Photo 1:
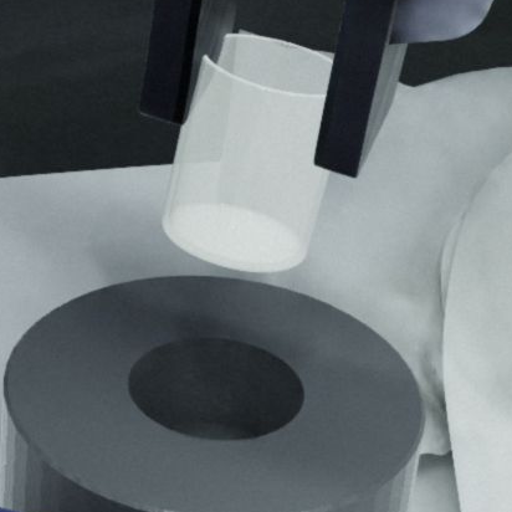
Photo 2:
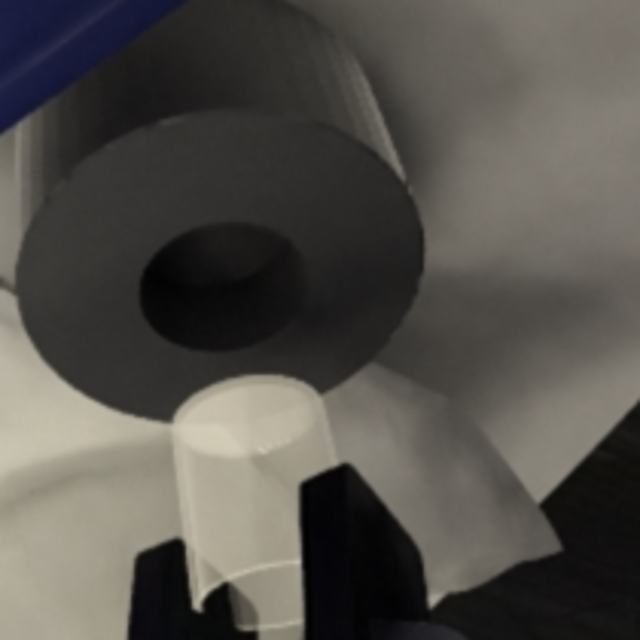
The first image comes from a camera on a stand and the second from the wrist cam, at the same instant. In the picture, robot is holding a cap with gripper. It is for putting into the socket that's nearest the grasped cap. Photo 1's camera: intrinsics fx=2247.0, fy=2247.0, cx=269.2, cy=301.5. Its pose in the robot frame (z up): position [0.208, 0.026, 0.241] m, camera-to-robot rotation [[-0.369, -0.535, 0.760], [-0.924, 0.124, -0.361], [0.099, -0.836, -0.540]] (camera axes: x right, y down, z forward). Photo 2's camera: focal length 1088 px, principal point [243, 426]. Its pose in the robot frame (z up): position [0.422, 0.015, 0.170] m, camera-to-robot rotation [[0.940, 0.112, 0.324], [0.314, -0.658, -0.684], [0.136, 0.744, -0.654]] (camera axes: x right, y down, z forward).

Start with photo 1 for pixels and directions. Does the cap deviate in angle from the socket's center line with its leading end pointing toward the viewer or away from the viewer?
toward
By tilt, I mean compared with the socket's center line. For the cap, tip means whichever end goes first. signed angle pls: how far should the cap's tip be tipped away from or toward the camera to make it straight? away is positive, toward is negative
+8.0°
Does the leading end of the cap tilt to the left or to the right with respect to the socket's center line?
left
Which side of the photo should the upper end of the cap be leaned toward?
The left.
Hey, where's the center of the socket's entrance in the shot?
[216, 387]
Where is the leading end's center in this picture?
[233, 240]
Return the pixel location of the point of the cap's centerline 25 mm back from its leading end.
[271, 89]
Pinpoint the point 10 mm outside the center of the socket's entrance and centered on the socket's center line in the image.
[221, 335]
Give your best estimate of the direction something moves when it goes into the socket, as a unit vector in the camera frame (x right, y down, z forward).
[-0.10, 0.84, 0.54]
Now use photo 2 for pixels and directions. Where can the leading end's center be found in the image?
[247, 414]
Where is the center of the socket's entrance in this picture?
[224, 290]
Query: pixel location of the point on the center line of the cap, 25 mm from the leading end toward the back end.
[274, 570]
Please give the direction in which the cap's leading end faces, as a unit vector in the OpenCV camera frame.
[-0.15, -0.85, 0.50]
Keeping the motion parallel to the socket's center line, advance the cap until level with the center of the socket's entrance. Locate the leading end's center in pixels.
[224, 292]
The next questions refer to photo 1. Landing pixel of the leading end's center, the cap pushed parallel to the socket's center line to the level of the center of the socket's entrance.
[217, 387]
